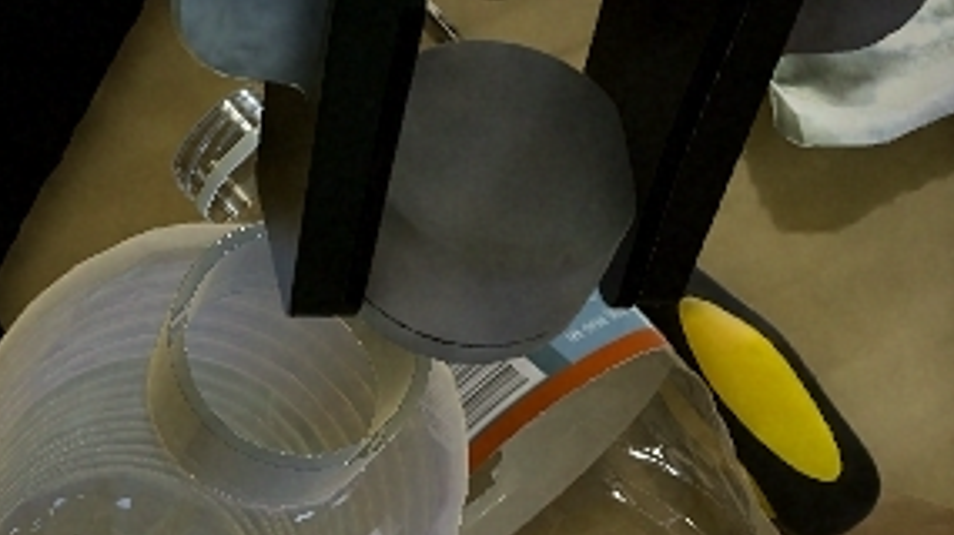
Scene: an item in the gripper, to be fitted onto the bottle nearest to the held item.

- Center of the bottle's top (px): (303, 341)
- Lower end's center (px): (458, 247)
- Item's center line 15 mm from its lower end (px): (500, 153)
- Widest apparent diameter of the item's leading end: 274 px
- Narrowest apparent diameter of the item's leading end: 225 px
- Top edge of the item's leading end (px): (448, 132)
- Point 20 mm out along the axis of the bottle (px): (352, 265)
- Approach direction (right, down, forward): [-0.15, 0.19, 0.97]
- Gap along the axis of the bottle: 3.5 mm
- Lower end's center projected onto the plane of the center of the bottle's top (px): (447, 260)
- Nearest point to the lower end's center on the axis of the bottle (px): (311, 329)
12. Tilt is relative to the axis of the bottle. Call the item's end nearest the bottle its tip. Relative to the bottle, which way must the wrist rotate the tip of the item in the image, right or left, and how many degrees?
Left, 2.7 degrees
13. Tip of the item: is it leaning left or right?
Right.
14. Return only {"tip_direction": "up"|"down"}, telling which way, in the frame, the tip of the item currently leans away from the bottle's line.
{"tip_direction": "down"}
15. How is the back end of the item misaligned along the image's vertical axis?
Tilted up
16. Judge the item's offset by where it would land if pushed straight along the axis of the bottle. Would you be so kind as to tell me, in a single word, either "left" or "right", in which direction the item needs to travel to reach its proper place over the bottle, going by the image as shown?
left
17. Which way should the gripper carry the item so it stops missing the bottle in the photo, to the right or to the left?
It should carry it to the left.
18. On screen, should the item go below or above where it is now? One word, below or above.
below
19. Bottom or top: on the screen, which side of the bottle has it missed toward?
top
